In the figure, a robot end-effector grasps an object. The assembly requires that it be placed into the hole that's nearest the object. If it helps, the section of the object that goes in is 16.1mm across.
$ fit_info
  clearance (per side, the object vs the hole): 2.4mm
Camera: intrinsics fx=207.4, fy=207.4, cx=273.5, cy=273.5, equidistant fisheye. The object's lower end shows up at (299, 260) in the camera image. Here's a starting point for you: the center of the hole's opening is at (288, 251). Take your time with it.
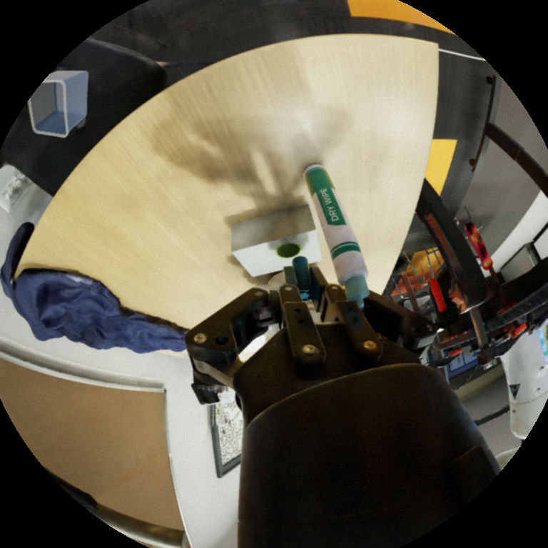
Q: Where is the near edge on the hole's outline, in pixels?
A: (287, 244)

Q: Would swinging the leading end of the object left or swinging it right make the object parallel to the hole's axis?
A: left

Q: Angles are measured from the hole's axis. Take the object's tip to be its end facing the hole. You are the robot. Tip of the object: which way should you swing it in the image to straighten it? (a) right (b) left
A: b

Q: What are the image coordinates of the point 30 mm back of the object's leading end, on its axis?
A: (302, 290)

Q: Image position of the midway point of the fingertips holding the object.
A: (300, 277)

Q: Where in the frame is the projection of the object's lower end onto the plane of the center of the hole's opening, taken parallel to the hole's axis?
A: (297, 250)

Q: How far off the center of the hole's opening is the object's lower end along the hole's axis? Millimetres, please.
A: 11.1 mm

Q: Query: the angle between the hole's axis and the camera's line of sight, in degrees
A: 55°

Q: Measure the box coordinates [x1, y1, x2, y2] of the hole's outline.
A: [276, 243, 299, 257]

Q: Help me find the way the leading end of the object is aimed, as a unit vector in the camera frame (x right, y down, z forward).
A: [0.01, -0.81, 0.58]
